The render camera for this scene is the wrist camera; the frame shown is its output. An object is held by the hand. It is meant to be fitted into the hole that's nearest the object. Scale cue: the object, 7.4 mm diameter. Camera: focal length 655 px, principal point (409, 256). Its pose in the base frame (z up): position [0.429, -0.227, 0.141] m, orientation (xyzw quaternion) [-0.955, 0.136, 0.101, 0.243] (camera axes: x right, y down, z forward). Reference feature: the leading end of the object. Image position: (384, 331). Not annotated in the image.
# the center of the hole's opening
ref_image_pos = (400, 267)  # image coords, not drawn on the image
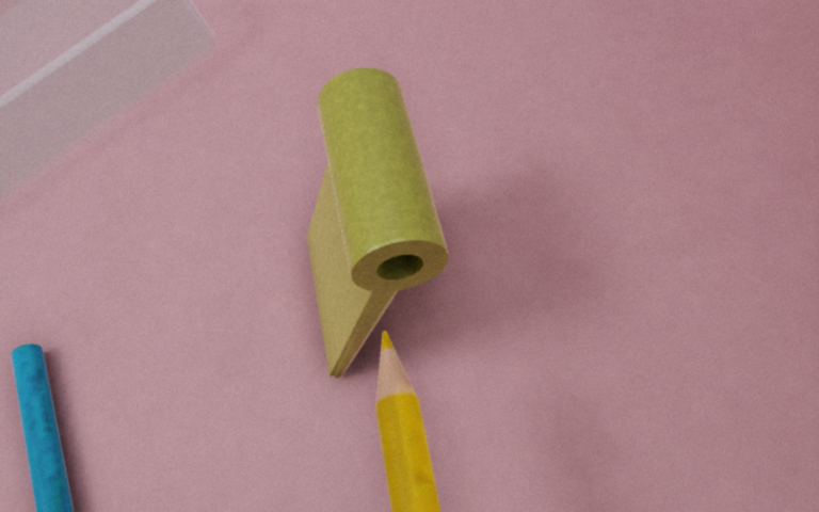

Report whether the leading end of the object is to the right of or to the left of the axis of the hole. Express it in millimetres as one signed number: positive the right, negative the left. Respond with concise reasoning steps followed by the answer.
Leading end at (384, 331), hole at (400, 267)
Gap along the axis ≈ 8.6 mm
Pushed straight in, it lands at (375, 289)
Its miss has a component of 28.8 px to the left
Scale that way ≈ 5.61 px/mm
Offset = 28.8 / 5.61 = 5.1 mm
=> -5.1
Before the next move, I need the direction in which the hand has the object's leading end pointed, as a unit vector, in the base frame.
[0.02, 1.00, -0.06]
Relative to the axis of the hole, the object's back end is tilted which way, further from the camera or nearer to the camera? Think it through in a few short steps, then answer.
If it were straight, the object would be seen about 66° from end-on
It's seen about 63° from end-on
Its back end leans 66 - 63 = 3° nearer to the camera, so its leading end points further from the camera
=> nearer
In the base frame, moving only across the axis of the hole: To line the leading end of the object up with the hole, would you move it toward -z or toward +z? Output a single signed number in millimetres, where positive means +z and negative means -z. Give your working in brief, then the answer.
Move to the right ≈ 5.1 mm, along [0.98, 0.00, -0.19]
Move further from the camera ≈ -5.9 mm, along [-0.19, 0.00, -0.98]
z: 5.1 × -0.19 + -5.9 × -0.98 = 4.8 mm
=> 4.8
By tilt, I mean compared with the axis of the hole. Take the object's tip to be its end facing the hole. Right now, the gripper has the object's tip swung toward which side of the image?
Right
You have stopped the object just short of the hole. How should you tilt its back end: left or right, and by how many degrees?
Right, 2°
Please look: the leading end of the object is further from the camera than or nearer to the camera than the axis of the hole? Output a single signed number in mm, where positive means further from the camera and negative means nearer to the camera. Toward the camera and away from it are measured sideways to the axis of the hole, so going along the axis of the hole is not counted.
5.9
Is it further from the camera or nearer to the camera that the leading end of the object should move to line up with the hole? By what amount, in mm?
5.9 mm nearer
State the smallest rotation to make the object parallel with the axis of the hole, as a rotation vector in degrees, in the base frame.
[4, 0, 1]
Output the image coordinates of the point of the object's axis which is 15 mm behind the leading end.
(398, 412)
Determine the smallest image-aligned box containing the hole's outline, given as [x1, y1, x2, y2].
[376, 254, 423, 279]
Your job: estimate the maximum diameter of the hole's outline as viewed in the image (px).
48
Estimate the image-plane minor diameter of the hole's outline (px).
23
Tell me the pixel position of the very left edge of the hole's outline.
(376, 273)
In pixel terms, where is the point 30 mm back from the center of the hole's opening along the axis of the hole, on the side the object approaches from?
(440, 436)
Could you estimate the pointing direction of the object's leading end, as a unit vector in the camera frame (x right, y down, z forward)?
[-0.18, -0.82, 0.54]
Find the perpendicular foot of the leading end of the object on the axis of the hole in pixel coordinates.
(410, 311)
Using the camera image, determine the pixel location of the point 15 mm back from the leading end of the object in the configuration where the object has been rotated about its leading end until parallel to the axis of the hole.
(402, 413)
